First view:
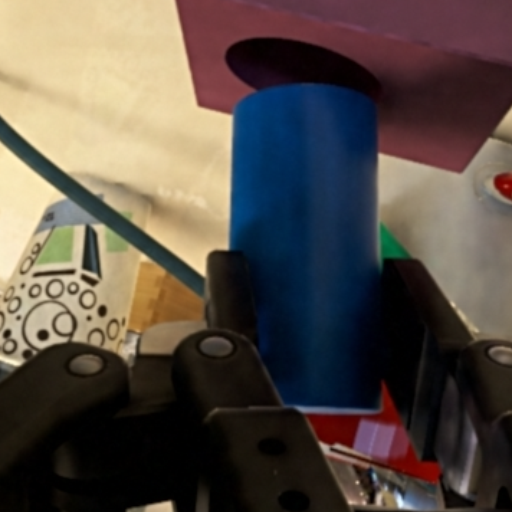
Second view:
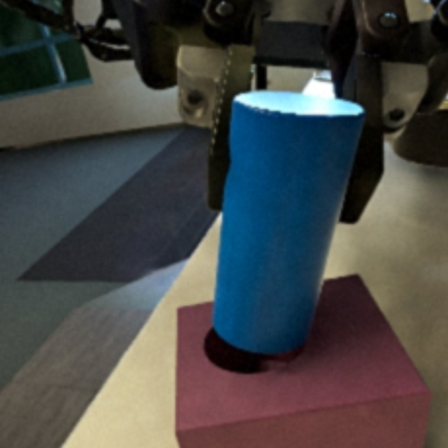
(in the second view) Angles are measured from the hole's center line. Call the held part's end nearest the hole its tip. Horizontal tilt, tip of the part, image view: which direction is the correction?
Right

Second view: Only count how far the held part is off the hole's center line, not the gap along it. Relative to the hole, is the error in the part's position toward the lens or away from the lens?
Toward the lens

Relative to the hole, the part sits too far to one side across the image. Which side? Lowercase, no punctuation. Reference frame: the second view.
right

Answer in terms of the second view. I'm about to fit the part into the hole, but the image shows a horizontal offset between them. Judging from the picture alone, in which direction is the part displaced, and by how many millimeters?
Right, 2.3 mm.

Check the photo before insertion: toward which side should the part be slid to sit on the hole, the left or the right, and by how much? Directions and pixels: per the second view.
The left, 2.3 mm
